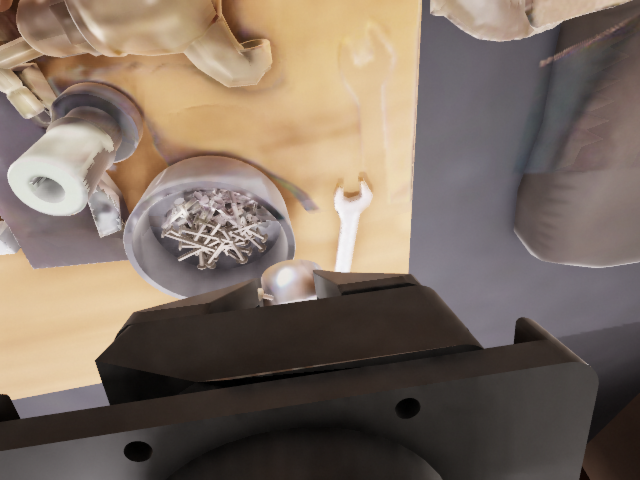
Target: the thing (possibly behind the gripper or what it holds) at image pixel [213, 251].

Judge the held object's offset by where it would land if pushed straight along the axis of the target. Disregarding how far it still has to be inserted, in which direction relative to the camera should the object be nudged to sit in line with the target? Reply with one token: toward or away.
toward

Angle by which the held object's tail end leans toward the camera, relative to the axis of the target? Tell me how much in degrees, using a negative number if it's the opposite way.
-12

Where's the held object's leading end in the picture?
[292, 276]

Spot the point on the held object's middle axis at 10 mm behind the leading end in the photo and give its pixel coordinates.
[294, 296]

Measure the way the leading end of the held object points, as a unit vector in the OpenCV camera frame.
[-0.13, -0.79, 0.59]

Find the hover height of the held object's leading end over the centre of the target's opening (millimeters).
13.4

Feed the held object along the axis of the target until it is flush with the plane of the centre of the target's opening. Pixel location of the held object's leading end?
[290, 256]

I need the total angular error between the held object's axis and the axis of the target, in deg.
12
